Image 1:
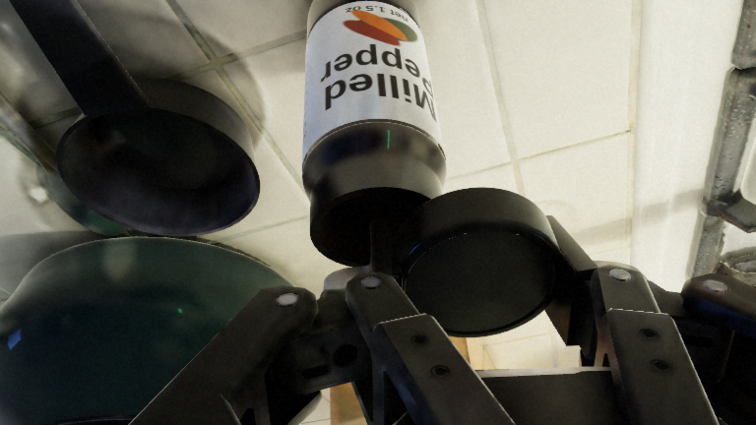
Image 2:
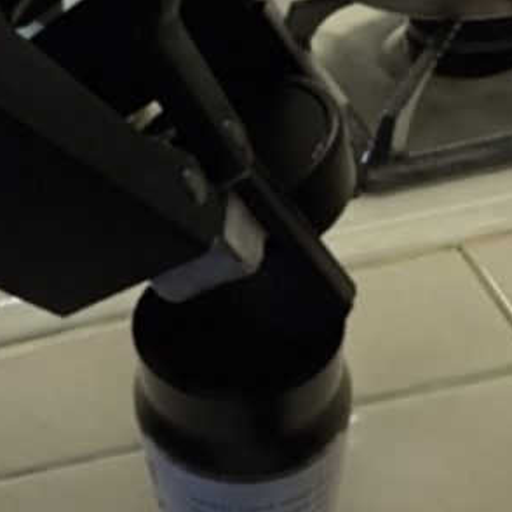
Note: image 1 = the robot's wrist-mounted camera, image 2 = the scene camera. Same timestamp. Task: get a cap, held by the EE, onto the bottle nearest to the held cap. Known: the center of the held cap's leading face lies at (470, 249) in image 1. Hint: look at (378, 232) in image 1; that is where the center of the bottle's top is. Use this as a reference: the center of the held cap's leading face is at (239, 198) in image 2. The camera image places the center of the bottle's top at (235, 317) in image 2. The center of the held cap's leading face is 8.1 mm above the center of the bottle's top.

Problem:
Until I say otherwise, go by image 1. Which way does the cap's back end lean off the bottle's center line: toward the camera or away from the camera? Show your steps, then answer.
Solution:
Leading end at (470, 249)
10 mm back along its center line: (476, 275)
If it were straight, that would be at (476, 280)
The difference has a component of 4.0 px toward the camera
At about 1.93 px/mm, that's 4.0 / 1.93 = 2.1 mm
Its back end leans asin(2.1 / 10) = 12° that way, so its leading end points away from the camera
=> Toward
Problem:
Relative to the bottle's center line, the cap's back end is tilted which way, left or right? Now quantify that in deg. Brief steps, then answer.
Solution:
Leading end at (470, 249)
10 mm back along its center line: (476, 275)
If it were straight, that would be at (476, 280)
The difference has a component of 0.1 px left
At about 3.8 px/mm, that's 0.1 / 3.8 = 0.0 mm
Its back end leans asin(0.0 / 10) = 0° that way
=> 0°
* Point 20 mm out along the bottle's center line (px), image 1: (383, 292)
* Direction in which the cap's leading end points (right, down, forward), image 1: [-0.03, -0.64, 0.77]
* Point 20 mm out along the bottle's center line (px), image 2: (230, 238)
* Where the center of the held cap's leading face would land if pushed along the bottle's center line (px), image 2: (240, 228)
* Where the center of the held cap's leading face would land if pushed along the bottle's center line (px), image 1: (466, 226)
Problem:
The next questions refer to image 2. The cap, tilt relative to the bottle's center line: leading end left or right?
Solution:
Right
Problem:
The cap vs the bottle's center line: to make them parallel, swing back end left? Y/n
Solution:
No
